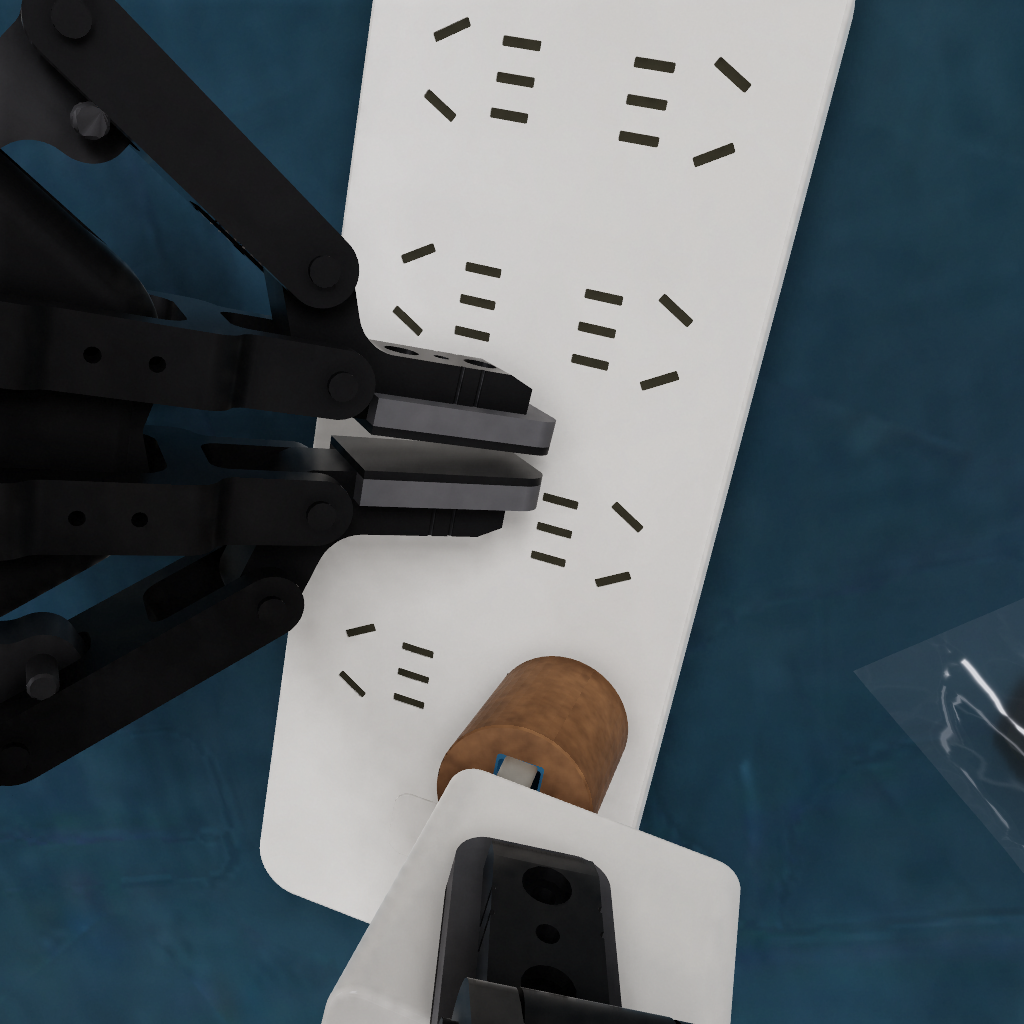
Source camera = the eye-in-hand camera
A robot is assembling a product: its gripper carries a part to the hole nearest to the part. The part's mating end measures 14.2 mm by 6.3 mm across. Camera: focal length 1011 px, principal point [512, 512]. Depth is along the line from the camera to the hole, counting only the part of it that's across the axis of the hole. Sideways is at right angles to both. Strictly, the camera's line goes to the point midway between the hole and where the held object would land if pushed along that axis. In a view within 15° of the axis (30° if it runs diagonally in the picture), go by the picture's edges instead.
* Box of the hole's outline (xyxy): [483, 757, 541, 845]

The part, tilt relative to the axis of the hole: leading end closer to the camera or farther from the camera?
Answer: Closer

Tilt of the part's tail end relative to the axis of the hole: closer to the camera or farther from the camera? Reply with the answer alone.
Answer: Farther
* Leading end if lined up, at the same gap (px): [507, 810]
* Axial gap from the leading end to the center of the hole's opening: 3.2 mm
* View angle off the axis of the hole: 34 deg
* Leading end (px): [513, 790]
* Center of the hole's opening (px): [512, 801]

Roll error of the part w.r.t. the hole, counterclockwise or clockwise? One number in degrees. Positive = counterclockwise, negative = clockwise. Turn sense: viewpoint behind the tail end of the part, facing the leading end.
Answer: -4

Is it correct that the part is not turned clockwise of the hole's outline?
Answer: No

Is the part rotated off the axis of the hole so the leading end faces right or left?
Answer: Left

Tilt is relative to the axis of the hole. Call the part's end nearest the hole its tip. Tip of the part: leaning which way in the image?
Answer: Left
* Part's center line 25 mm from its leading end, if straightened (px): [468, 866]
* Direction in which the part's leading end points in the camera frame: [0.26, -0.31, 0.91]

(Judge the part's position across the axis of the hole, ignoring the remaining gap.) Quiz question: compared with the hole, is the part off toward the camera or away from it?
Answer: Toward it

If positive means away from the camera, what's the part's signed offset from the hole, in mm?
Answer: -4.4 mm
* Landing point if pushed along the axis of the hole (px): [518, 782]
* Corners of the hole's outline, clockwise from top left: [499, 757], [541, 772], [524, 845], [483, 830]
